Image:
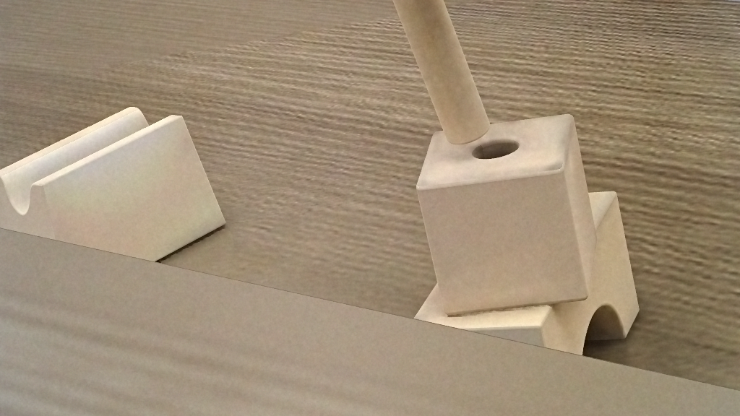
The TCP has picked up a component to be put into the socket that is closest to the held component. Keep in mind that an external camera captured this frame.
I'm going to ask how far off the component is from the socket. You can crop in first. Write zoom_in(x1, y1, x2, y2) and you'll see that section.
zoom_in(310, 0, 550, 240)
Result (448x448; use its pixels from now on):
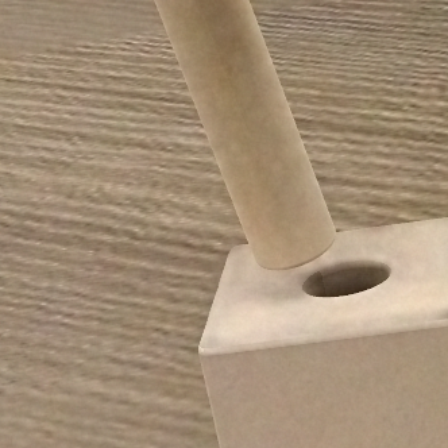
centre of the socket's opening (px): (346, 277)
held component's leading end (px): (296, 248)
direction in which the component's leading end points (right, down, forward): [0.34, 0.82, 0.47]
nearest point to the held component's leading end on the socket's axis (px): (338, 238)
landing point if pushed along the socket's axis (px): (305, 287)
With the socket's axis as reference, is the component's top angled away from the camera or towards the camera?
towards
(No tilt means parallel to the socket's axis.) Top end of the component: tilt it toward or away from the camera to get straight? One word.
away
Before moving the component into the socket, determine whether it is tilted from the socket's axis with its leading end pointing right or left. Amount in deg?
8° right
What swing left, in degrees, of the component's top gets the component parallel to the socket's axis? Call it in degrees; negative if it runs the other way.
-8
